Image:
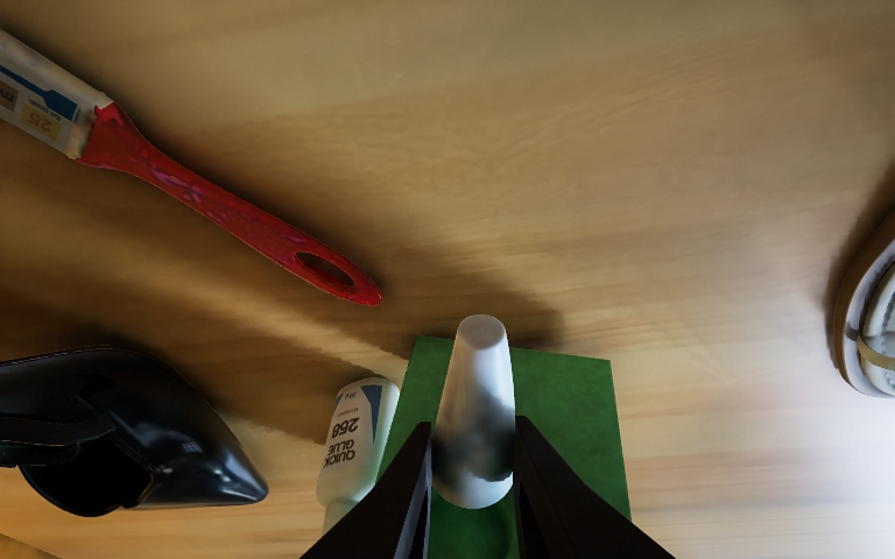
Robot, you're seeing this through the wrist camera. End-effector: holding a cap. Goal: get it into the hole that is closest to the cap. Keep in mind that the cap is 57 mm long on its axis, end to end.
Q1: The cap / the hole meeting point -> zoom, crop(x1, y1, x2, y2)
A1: crop(260, 179, 640, 559)
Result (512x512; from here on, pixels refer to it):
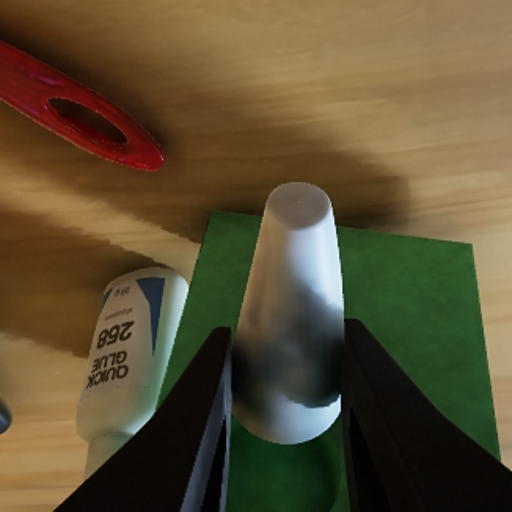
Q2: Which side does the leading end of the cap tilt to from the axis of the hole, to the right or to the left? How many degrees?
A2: 0°
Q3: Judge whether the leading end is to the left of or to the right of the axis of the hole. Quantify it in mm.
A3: 0.4 mm right
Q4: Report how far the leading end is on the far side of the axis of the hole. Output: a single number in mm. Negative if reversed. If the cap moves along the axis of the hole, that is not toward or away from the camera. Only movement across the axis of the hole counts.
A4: 5.7
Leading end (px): [284, 387]
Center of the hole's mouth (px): [275, 465]
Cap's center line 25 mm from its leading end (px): [289, 322]
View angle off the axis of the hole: 19°
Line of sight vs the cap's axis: 25°
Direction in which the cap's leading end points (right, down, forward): [0.00, 0.73, 0.68]
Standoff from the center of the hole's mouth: 26.4 mm
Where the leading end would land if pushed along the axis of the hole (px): [279, 439]
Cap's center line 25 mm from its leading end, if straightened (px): [290, 322]
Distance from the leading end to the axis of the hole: 5.7 mm
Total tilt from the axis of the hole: 0°
